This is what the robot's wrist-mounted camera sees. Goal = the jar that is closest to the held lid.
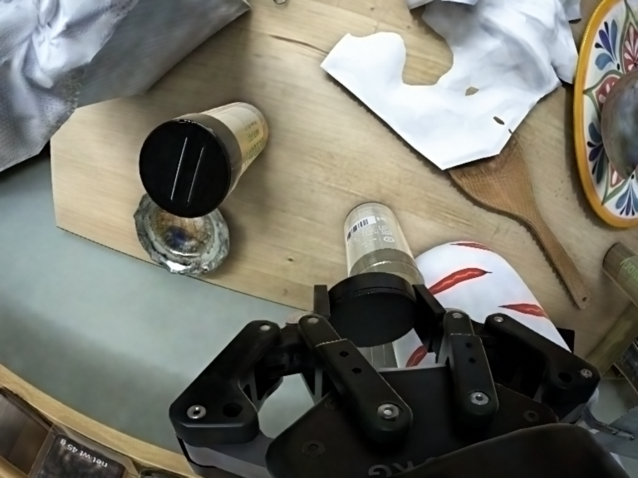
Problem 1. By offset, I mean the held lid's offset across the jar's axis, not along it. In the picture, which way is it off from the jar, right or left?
left
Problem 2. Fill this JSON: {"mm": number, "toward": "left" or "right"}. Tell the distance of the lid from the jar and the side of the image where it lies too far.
{"mm": 11.5, "toward": "left"}
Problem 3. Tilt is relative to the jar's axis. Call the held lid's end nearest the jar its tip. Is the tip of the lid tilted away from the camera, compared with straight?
No
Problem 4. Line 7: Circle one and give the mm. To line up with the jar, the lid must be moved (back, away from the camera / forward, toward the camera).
Back, away from the camera, 11.3 mm
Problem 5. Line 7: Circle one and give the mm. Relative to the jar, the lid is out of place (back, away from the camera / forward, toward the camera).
Forward, toward the camera, 11.3 mm
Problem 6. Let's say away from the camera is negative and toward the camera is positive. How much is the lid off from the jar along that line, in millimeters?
+11.3 mm
